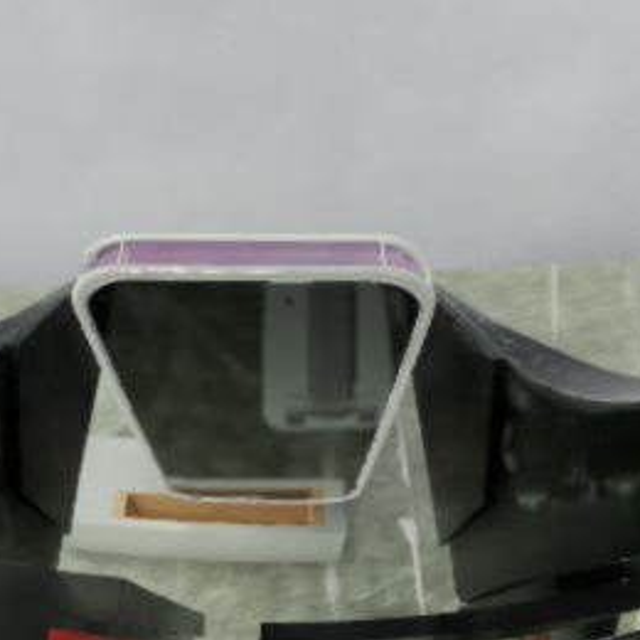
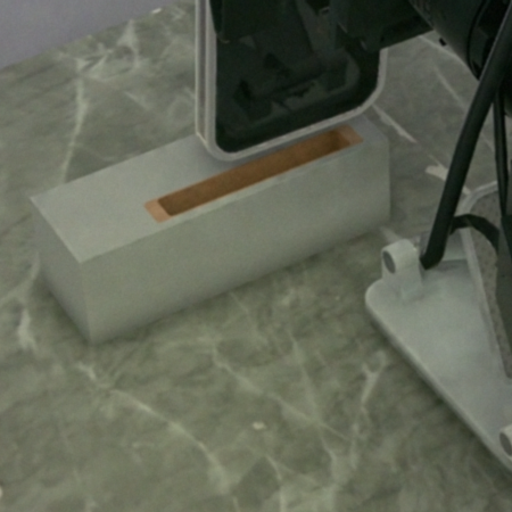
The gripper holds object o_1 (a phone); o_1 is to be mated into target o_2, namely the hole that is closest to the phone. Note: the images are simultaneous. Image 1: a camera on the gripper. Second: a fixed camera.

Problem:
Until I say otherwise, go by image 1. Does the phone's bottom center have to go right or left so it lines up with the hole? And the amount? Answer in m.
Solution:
0.0192 m left
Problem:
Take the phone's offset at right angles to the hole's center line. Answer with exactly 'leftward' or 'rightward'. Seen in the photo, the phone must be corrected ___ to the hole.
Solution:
leftward
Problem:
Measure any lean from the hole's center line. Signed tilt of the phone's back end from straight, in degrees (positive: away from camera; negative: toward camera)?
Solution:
-6°
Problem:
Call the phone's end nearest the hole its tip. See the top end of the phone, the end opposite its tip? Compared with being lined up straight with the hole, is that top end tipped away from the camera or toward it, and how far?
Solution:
Toward the camera, 6 degrees.
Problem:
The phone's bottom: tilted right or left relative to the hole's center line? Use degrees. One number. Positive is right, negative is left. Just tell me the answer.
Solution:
-1
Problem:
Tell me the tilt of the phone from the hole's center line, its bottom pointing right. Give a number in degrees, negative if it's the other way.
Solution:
-1
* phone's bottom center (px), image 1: (262, 491)
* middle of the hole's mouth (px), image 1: (216, 510)
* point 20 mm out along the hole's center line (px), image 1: (211, 491)
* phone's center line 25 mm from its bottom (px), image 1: (261, 472)
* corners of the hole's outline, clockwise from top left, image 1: (127, 492), (311, 498), (311, 523), (123, 517)
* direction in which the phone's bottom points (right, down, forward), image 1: [0.05, 0.68, 0.73]
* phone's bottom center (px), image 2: (290, 130)
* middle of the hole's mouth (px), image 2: (254, 172)
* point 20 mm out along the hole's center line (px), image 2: (251, 129)
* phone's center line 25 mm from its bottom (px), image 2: (292, 80)
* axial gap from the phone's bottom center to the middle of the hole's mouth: 0.0079 m
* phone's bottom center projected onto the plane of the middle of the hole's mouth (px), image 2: (291, 147)
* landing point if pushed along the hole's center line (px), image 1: (262, 499)
